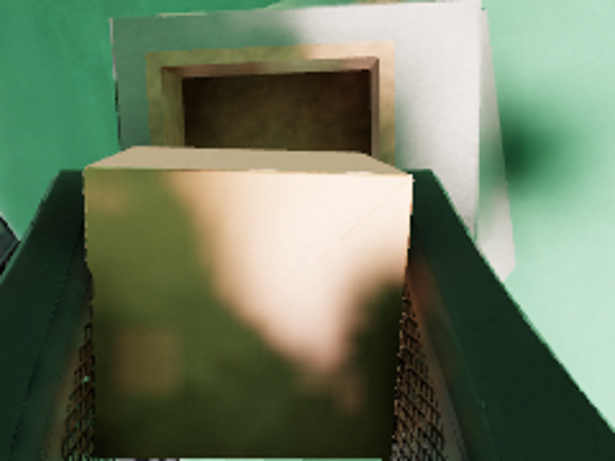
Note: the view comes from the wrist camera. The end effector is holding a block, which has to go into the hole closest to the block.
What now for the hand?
Tilt the block's tail end 6° left and 4° up in the image, pivoting on its leading end. Turn it 4° counterclockwise, as seen from its tail end. Move the block 2.6 mm right and 11.8 mm up in the image. Then push it straight in.
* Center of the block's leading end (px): (246,259)
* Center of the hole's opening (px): (272,169)
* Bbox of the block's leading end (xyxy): [131, 146, 364, 362]
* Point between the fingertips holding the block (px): (246,227)
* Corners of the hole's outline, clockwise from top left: (159,66), (379,56), (381,268), (173,274)
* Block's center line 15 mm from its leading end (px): (246,286)
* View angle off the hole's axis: 4°
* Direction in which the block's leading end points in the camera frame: [-0.04, -0.25, 0.97]
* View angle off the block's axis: 12°
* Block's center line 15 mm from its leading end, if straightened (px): (234,278)
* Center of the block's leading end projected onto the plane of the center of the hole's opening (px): (256,243)
